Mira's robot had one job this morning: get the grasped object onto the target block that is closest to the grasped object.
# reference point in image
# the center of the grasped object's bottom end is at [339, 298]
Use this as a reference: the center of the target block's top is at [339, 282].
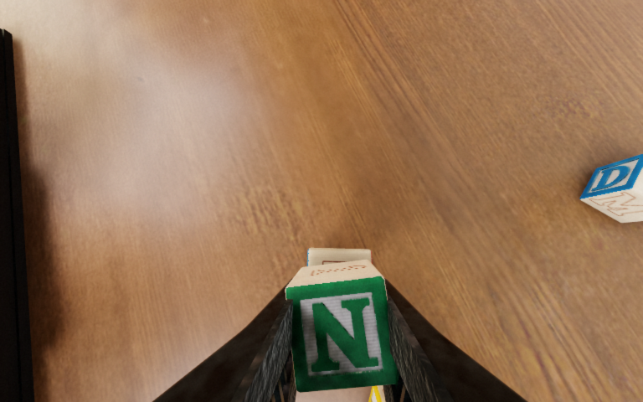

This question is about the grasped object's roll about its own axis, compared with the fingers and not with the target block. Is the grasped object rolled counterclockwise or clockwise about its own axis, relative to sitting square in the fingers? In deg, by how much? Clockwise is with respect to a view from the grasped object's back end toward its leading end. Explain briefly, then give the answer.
Across its leading end, its midline runs from [304, 302] to [374, 294]
Square in the fingers, that would run from [303, 297] to [375, 299]
So it's rolled about 7° counterclockwise
Final answer: 7° counterclockwise
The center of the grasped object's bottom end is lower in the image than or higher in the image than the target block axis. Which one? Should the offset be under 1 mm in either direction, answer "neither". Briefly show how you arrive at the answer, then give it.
Leading end at [339, 298], target block at [339, 282]
Gap along the axis ≈ 4.6 mm
Pushed straight on, it lands at [339, 296]
Its miss has a component of 13.9 px down in the image
Scale that way ≈ 2.38 px/mm
Offset = 13.9 / 2.38 = 5.8 mm
Final answer: lower
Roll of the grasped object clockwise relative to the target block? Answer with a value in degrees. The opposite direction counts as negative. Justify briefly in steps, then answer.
Across its leading end, its midline runs from [304, 302] to [374, 294]
Matched to the target block, that would run from [303, 297] to [375, 300]
So it's rolled about 8° counterclockwise
Final answer: -8
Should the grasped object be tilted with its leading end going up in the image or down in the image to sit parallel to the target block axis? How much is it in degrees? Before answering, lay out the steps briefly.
Leading end at [339, 298]
30 mm back along its center line: [340, 334]
If it were straight, that would be at [340, 321]
The difference has a component of 13.5 px down in the image
At about 3.8 px/mm, that's 13.5 / 3.8 = 3.6 mm
Its back end leans asin(3.6 / 30) = 7° that way, so its leading end points up in the image
Final answer: 7° down
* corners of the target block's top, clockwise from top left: [307, 247], [372, 249], [374, 320], [304, 317]
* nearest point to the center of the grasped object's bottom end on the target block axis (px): [339, 284]
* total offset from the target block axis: 5.8 mm
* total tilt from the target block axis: 7°
